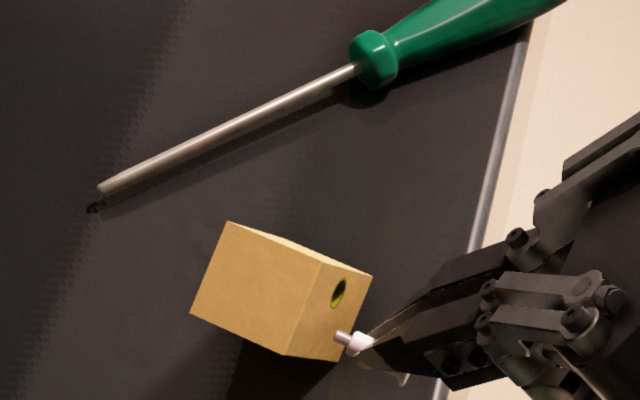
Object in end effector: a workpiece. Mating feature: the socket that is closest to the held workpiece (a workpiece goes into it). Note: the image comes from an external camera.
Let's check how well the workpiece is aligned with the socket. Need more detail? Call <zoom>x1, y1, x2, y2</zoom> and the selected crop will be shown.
<zoom>240, 240, 400, 400</zoom>
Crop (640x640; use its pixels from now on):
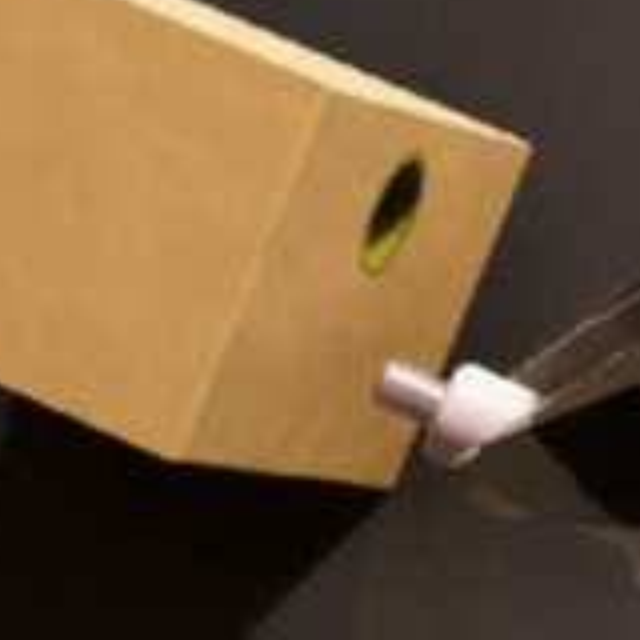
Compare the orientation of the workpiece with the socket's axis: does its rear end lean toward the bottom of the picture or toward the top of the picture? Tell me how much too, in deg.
down, 1°
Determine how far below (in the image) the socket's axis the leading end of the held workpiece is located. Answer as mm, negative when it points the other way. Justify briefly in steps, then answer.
Leading end at x=377, y=378, socket at x=393, y=213
Gap along the axis ≈ 4.0 mm
Pushed straight in, it lands at x=328, y=357
Its miss has a component of 158.0 px toward the bottom of the picture
Scale that way ≈ 14.23 px/mm
Offset = 158.0 / 14.23 = 11.1 mm
Final answer: 11.1
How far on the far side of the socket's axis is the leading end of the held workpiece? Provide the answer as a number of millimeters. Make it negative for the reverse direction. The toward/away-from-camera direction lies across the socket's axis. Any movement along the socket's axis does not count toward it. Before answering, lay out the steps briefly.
Leading end at x=377, y=378, socket at x=393, y=213
Gap along the axis ≈ 4.0 mm
Pushed straight in, it lands at x=328, y=357
Its miss has a component of 2.4 px nearer to the camera
Scale that way ≈ 4.65 px/mm
Offset = 2.4 / 4.65 = 0.5 mm
Final answer: -0.5
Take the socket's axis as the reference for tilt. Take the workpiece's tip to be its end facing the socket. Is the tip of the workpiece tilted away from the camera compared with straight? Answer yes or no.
no
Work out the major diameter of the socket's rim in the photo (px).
114 px
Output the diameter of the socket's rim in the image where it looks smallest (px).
37 px
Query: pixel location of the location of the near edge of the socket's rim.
x=376, y=205
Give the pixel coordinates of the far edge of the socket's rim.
x=410, y=221
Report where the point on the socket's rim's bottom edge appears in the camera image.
x=370, y=265
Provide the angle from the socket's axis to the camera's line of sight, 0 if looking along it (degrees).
71°
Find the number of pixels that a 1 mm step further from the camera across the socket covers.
4.6
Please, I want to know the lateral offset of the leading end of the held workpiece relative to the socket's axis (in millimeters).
11.1 mm
